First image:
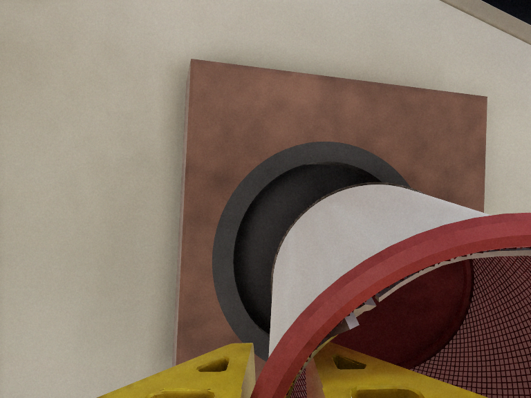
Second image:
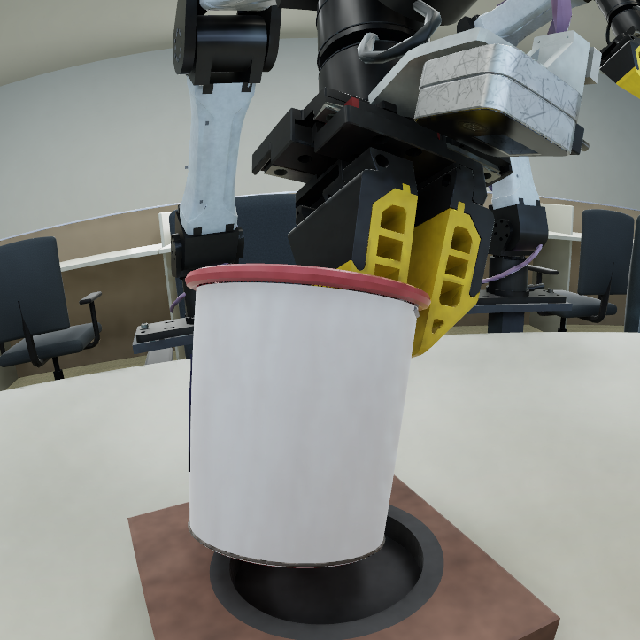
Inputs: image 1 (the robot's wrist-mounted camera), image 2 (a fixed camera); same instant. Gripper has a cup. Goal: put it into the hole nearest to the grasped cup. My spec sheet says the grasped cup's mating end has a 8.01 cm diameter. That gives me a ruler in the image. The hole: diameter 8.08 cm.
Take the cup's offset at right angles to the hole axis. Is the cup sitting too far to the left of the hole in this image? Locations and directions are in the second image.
Yes

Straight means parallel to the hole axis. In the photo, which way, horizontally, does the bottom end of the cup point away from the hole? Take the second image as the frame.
Left

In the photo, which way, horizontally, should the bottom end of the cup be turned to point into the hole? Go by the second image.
Right

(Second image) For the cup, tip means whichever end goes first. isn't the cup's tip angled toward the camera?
yes

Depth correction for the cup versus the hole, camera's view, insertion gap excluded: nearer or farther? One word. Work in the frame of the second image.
nearer

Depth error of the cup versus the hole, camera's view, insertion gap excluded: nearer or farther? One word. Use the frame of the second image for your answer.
farther

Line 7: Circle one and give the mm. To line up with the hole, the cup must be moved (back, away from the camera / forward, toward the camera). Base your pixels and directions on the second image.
Forward, toward the camera, 3.0 mm
